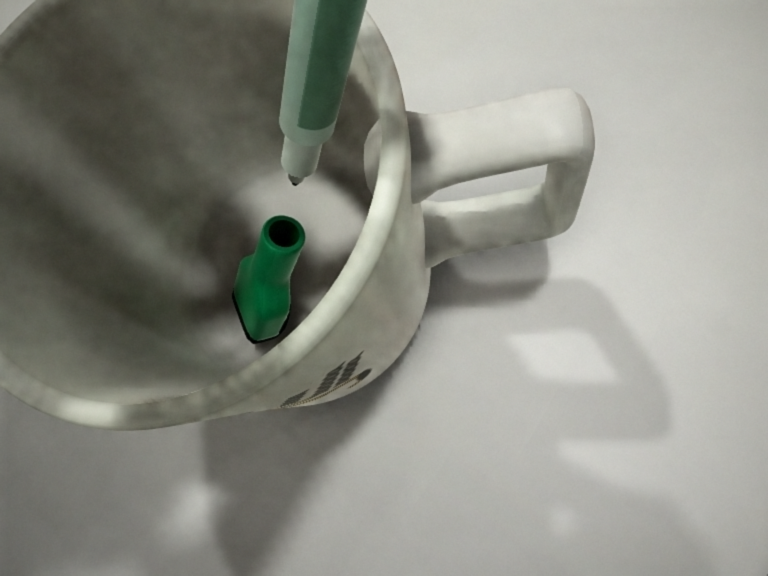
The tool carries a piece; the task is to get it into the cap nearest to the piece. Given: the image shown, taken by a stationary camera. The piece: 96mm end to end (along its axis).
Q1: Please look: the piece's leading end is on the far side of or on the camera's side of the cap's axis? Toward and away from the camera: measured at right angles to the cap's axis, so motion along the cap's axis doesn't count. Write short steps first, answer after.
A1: Leading end at (294, 184), cap at (284, 233)
Gap along the axis ≈ 21.4 mm
Pushed straight in, it lands at (277, 235)
Its miss has a component of 4.3 px towards the camera
Scale that way ≈ 3.72 px/mm
Offset = 4.3 / 3.72 = 1.2 mm
Answer: camera's side
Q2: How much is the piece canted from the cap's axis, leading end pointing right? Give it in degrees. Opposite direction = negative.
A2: 4
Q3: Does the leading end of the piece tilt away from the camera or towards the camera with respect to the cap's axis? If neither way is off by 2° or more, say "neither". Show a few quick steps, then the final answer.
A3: If it were straight, the piece would be seen about 35° from end-on
It's seen about 31° from end-on
Its tail end leans 35 - 31 = 4° towards the camera, so its leading end points away from the camera
Answer: away
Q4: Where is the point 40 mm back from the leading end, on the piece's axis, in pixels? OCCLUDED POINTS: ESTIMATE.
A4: (321, 52)
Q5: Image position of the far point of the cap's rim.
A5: (288, 220)
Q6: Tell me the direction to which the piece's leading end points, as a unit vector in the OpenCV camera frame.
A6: [-0.21, 0.38, 0.90]
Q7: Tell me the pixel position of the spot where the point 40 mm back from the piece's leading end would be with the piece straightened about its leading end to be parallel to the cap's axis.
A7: (342, 44)
